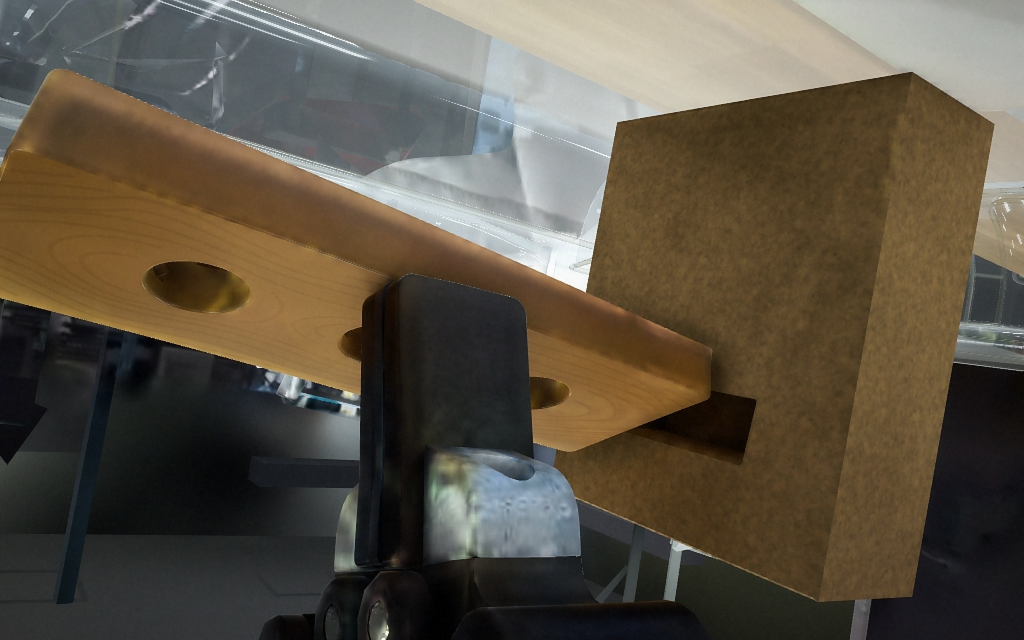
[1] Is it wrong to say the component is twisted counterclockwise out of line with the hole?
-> No
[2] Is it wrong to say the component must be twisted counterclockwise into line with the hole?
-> Yes
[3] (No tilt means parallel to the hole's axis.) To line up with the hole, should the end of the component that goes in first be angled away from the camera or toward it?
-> away
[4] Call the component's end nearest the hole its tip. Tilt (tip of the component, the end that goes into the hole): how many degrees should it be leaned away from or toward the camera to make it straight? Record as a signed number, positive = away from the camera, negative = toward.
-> 2°
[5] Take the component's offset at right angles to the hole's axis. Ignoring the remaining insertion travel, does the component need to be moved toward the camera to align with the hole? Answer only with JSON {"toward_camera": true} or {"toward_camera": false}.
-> {"toward_camera": true}
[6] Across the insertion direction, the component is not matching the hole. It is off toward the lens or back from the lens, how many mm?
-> Back from the lens, 3.3 mm.
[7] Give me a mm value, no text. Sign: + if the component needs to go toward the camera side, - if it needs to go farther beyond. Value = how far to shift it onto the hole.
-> 3.3
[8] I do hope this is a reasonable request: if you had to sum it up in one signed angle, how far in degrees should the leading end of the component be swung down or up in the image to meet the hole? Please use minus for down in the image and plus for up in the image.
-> +9°
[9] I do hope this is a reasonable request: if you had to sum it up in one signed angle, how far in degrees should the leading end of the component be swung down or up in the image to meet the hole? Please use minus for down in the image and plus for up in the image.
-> +9°
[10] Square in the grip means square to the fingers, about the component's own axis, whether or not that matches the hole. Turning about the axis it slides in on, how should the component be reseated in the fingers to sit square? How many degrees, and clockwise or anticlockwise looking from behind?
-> 5 degrees clockwise
